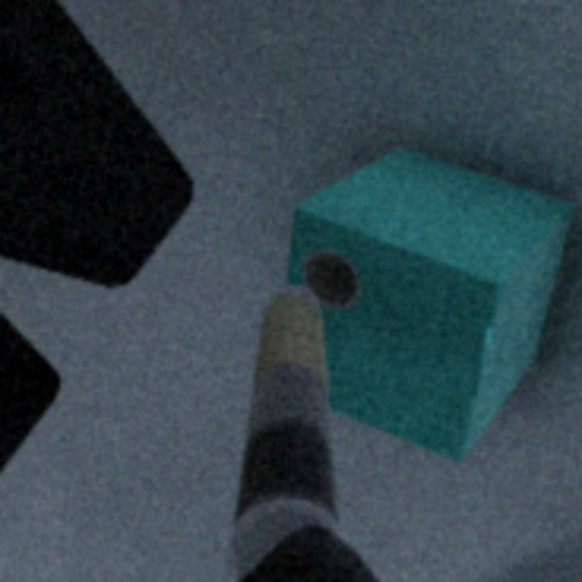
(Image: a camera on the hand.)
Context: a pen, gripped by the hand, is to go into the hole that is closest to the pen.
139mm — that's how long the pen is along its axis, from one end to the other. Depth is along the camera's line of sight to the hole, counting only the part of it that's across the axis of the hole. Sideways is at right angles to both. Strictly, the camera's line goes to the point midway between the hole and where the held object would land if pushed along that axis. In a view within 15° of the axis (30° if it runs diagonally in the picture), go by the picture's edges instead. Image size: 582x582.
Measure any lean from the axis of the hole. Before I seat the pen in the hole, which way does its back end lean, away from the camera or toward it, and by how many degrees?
Toward the camera, by 32 degrees.
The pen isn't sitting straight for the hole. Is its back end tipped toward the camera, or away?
Toward
